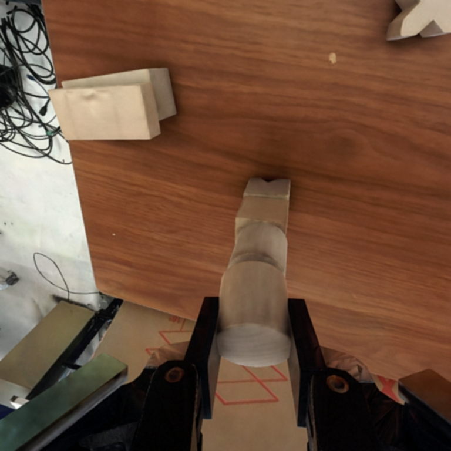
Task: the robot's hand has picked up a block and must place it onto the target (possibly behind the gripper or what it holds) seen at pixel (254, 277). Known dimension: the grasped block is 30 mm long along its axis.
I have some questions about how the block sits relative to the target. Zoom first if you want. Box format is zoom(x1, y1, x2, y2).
zoom(180, 200, 350, 370)
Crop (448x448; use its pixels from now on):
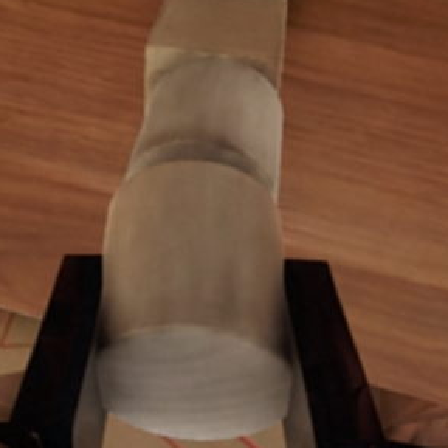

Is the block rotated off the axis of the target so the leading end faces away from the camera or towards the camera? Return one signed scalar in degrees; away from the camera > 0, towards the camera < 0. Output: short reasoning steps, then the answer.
Leading end at (193, 219)
20 mm back along its center line: (192, 326)
If it were straight, that would be at (172, 315)
The difference has a component of 7.4 px away from the camera
At about 4.54 px/mm, that's 7.4 / 4.54 = 1.6 mm
Its tail end leans asin(1.6 / 20) = 5° that way, so its leading end points towards the camera
Answer: -5

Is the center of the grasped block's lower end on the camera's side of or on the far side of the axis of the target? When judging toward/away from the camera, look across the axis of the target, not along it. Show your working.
Leading end at (193, 219), target at (197, 204)
Gap along the axis ≈ 10.1 mm
Pushed straight on, it lands at (201, 181)
Its miss has a component of 23.6 px towards the camera
Scale that way ≈ 4.15 px/mm
Offset = 23.6 / 4.15 = 5.7 mm
Answer: Camera's side

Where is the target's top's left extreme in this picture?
(121, 186)

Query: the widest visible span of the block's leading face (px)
171 px

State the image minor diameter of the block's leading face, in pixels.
114 px

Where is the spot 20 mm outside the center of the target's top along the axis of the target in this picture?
(179, 287)

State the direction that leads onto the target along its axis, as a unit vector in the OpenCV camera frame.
[0.23, -0.51, 0.83]

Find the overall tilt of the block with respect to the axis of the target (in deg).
10 deg
